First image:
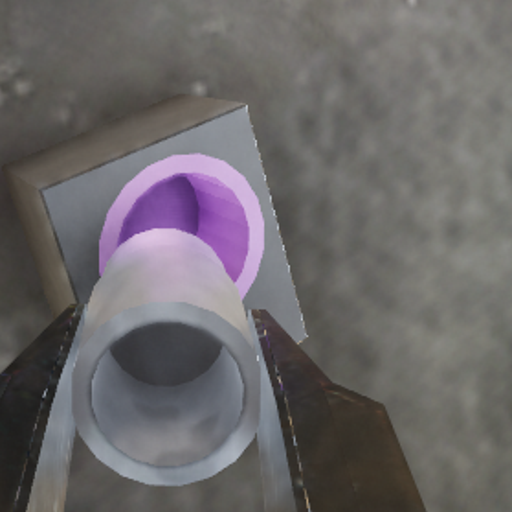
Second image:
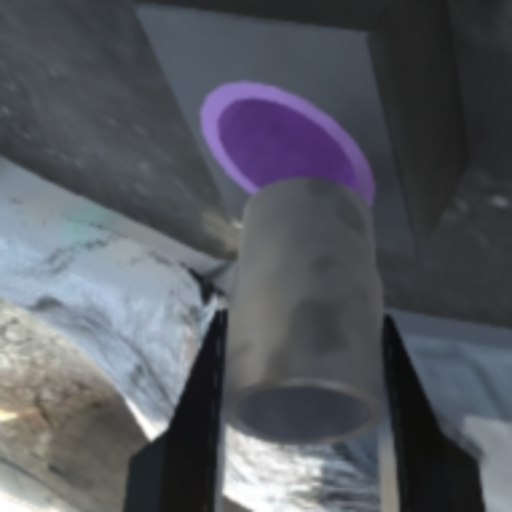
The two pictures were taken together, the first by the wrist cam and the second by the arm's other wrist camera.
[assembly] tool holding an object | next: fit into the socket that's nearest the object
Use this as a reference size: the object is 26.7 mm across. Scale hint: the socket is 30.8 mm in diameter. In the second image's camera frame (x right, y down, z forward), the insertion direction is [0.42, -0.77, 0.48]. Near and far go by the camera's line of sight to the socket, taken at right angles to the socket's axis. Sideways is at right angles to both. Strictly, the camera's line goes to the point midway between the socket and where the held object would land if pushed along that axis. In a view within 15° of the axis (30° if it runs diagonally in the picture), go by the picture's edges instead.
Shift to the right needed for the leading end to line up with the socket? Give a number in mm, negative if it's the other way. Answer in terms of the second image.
-9.5
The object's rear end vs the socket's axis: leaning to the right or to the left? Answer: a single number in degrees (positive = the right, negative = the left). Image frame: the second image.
23
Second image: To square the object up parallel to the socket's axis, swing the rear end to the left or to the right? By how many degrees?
Left, 23 degrees
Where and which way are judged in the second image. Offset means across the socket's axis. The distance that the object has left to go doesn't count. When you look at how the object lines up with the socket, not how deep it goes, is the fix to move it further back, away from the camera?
Yes
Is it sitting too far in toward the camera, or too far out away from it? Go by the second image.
Too far in toward the camera
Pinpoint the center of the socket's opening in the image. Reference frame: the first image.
[185, 246]
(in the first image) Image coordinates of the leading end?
[164, 290]
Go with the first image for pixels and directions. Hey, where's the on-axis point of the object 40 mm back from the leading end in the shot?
[167, 395]
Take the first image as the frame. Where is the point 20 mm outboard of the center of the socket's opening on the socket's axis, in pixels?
[235, 272]
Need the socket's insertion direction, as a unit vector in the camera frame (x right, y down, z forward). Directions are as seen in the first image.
[-0.42, -0.10, 0.90]
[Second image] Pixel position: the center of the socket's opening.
[286, 158]
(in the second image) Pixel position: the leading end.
[307, 217]
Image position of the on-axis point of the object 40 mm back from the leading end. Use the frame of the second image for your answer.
[303, 414]
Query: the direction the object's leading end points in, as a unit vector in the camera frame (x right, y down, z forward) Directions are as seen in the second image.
[-0.01, -0.85, 0.52]
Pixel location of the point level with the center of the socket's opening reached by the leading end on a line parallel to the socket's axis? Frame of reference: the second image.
[338, 168]
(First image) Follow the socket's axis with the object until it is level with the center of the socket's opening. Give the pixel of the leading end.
[136, 271]
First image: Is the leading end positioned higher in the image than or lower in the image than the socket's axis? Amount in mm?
Lower, 9.4 mm
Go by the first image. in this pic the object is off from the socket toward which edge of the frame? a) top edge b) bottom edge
b
